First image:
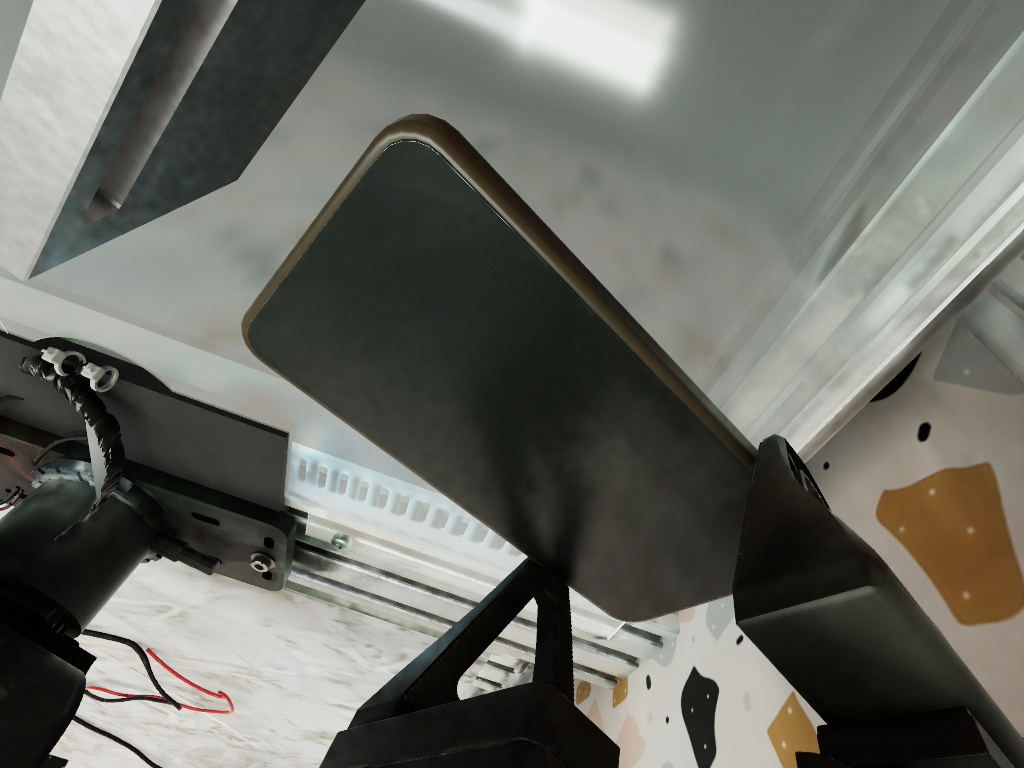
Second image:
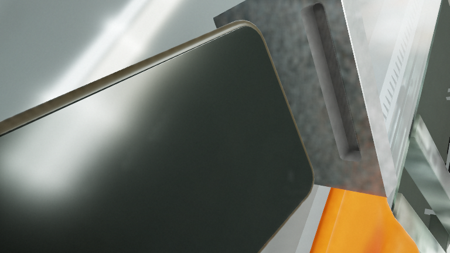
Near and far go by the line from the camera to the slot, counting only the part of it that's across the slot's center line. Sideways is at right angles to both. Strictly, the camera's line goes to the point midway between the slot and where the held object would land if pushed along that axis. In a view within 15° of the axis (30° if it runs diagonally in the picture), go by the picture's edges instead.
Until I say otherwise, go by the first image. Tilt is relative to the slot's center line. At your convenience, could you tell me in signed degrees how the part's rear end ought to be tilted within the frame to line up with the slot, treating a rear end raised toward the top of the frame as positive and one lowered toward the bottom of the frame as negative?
-3°

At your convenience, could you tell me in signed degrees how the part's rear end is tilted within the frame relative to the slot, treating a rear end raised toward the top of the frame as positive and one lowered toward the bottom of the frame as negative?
+3°

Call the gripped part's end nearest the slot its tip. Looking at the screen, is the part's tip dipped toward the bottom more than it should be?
Yes

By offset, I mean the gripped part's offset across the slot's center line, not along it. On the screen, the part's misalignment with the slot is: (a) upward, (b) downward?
(b) downward

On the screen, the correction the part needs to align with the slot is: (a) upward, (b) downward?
(a) upward

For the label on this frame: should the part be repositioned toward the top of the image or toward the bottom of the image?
Top

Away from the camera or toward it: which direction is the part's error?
Away from the camera.
